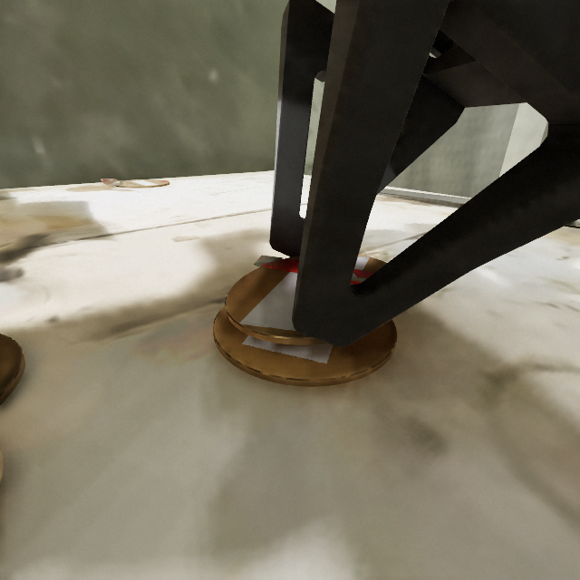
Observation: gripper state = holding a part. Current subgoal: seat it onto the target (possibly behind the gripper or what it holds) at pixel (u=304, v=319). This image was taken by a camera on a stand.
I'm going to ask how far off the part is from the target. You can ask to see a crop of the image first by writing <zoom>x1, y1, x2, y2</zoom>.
<zoom>110, 170, 450, 510</zoom>
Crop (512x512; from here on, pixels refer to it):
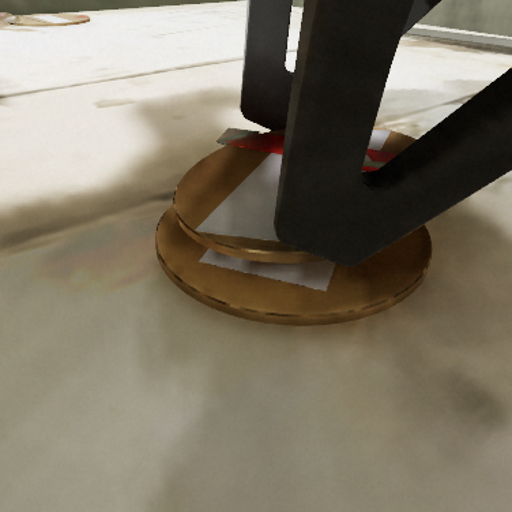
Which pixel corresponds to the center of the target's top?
(292, 224)
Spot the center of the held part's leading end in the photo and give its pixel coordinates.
(307, 181)
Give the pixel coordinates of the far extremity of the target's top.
(296, 168)
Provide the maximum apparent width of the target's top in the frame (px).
278 px
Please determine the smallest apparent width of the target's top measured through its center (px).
146 px
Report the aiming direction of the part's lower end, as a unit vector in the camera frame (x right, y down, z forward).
[0.13, 0.88, 0.45]
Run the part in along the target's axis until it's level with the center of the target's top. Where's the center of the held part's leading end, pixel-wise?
(305, 212)
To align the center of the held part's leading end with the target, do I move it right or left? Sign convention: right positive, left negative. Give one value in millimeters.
-2.6
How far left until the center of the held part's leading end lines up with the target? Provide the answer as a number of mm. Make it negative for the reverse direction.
+2.6
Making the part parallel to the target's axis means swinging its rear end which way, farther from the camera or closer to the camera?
Farther
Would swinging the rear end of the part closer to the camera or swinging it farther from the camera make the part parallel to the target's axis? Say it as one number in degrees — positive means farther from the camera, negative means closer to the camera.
+2.2
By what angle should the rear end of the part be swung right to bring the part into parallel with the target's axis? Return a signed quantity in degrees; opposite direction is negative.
+8.5
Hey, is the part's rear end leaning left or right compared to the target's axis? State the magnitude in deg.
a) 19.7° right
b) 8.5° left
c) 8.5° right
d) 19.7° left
b
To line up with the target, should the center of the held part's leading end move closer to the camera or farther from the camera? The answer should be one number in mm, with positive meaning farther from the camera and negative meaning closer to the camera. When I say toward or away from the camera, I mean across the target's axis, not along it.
-5.3
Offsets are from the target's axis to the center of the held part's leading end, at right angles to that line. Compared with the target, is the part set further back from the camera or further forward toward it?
Further back
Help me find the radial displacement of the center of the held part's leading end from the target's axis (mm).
5.9 mm
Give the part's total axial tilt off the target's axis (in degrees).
8.8°
